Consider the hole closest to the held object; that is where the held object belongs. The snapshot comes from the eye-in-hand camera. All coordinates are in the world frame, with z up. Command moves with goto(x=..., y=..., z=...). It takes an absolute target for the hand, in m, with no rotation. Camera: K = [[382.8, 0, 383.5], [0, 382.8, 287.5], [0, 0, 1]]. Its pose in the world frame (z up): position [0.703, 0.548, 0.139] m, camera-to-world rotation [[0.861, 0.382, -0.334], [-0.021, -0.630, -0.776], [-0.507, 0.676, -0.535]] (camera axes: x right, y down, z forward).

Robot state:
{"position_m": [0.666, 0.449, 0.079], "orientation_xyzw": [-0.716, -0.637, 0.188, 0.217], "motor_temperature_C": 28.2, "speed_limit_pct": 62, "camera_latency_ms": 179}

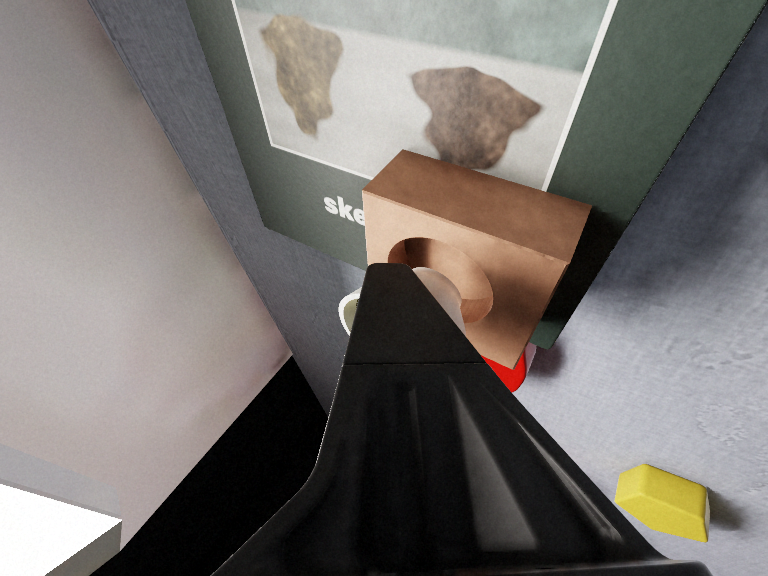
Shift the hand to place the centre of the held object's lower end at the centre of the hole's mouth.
goto(x=0.665, y=0.447, z=0.074)

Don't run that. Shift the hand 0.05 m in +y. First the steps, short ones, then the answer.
Now at [0.666, 0.449, 0.079]
Move by [0.000, 0.050, 0.000]
x: 0.666 + 0.000 = 0.666
y: 0.449 + 0.050 = 0.499
z: 0.079 + 0.000 = 0.079
So: goto(x=0.666, y=0.499, z=0.079)
